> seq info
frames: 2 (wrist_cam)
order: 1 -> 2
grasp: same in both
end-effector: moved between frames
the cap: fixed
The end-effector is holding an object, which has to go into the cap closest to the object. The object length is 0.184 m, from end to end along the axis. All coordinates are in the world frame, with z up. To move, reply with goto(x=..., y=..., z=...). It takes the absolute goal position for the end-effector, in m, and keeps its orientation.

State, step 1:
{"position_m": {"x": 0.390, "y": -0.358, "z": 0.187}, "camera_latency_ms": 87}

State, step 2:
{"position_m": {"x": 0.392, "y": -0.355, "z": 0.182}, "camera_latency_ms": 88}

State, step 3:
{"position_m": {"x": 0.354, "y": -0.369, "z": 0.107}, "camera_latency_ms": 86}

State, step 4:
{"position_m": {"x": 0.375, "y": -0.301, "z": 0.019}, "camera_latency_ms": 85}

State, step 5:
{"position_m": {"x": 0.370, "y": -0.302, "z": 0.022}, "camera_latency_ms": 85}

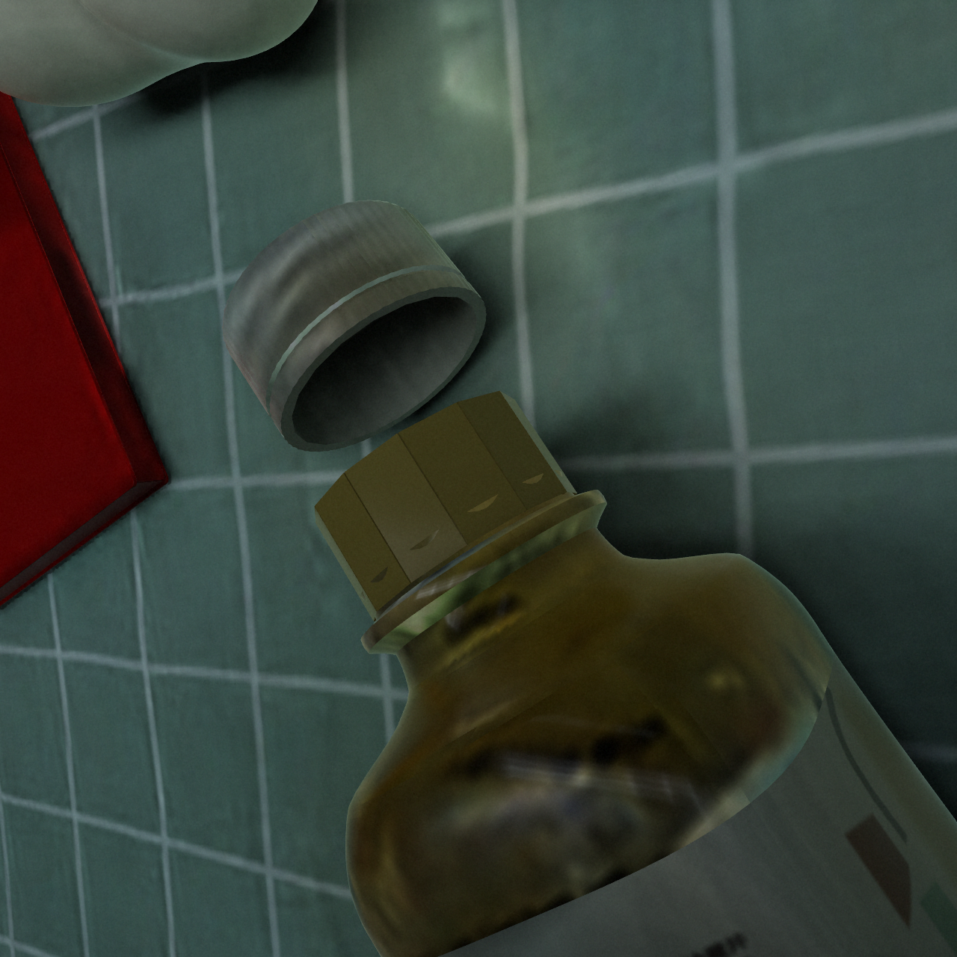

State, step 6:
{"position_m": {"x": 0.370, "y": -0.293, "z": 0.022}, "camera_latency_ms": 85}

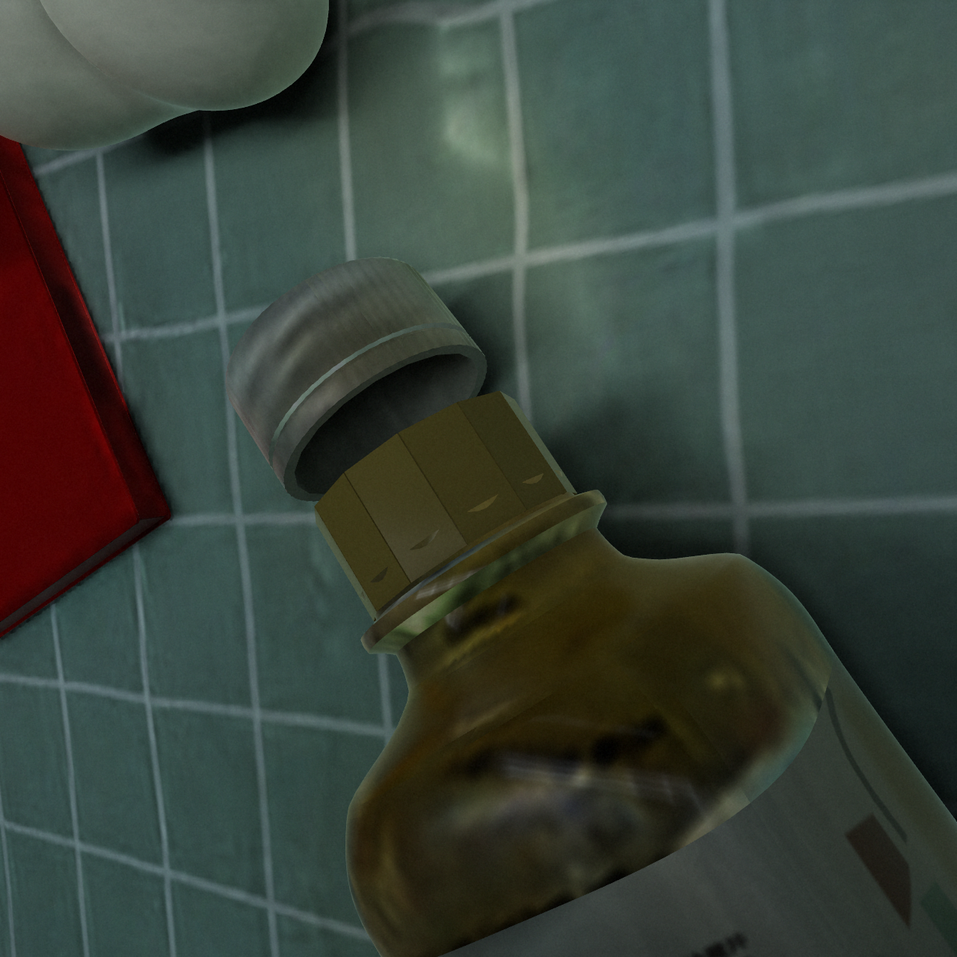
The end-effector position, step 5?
{"x": 0.370, "y": -0.302, "z": 0.022}
